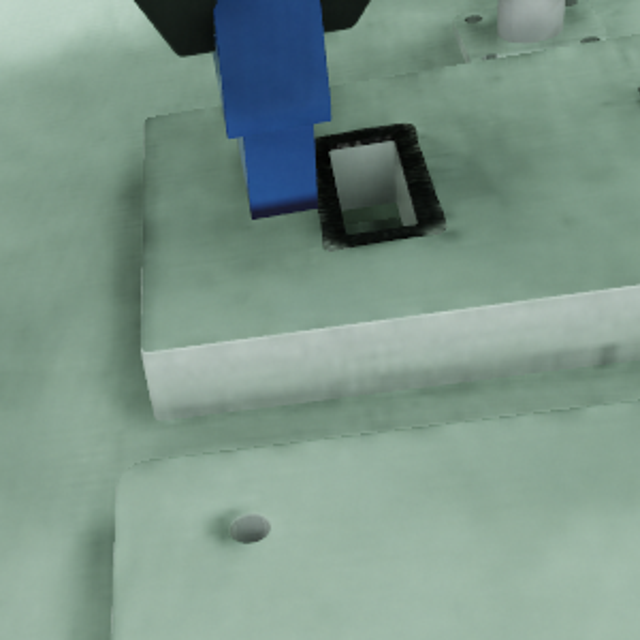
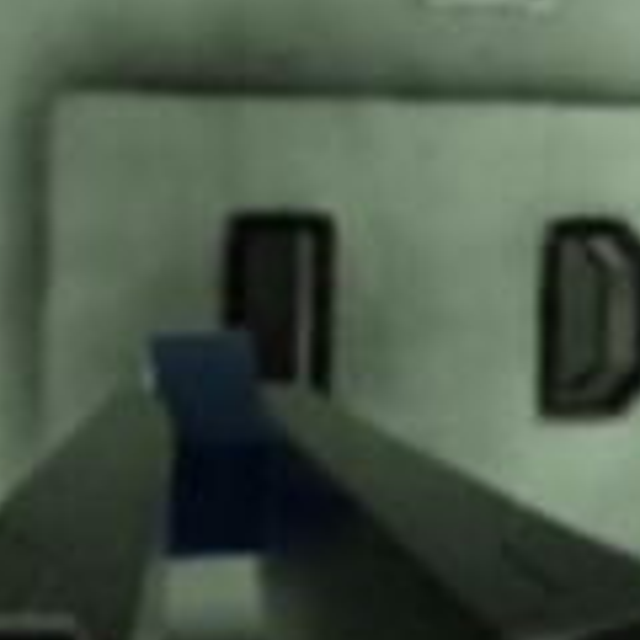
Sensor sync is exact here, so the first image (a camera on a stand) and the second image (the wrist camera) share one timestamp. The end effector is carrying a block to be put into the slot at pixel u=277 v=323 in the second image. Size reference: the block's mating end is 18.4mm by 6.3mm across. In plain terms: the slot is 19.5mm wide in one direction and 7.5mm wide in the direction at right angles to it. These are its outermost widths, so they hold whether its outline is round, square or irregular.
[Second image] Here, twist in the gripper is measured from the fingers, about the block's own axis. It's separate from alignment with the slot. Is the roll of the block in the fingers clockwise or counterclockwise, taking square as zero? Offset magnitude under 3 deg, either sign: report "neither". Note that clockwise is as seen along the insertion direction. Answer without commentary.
neither
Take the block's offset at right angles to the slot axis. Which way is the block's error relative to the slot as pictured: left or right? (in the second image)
Left
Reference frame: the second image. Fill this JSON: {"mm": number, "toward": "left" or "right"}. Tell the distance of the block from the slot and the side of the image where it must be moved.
{"mm": 10, "toward": "right"}
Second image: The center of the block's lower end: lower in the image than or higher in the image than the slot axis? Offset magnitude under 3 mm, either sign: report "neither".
Lower
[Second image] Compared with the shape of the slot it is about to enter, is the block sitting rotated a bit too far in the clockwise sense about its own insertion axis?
No
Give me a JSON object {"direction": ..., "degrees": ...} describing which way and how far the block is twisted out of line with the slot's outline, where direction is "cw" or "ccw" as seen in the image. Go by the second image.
{"direction": "ccw", "degrees": 3}
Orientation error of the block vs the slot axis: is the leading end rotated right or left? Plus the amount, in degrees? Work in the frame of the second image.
Left, 1 deg
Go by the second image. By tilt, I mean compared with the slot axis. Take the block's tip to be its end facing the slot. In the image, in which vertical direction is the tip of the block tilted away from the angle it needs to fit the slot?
Up
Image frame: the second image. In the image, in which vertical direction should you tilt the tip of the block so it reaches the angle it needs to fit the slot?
Down
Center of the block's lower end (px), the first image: [272, 158]
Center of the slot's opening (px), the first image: [371, 182]
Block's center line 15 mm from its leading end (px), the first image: [261, 18]
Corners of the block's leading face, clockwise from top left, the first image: [231, 113], [292, 102], [318, 208], [251, 220]
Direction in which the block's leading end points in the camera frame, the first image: [0.19, 0.64, 0.74]
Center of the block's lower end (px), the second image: [187, 414]
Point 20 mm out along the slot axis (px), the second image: [309, 340]
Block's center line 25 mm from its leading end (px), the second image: [213, 493]
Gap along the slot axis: 9 mm
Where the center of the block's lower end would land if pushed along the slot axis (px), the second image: [180, 401]
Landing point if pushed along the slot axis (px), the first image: [281, 238]
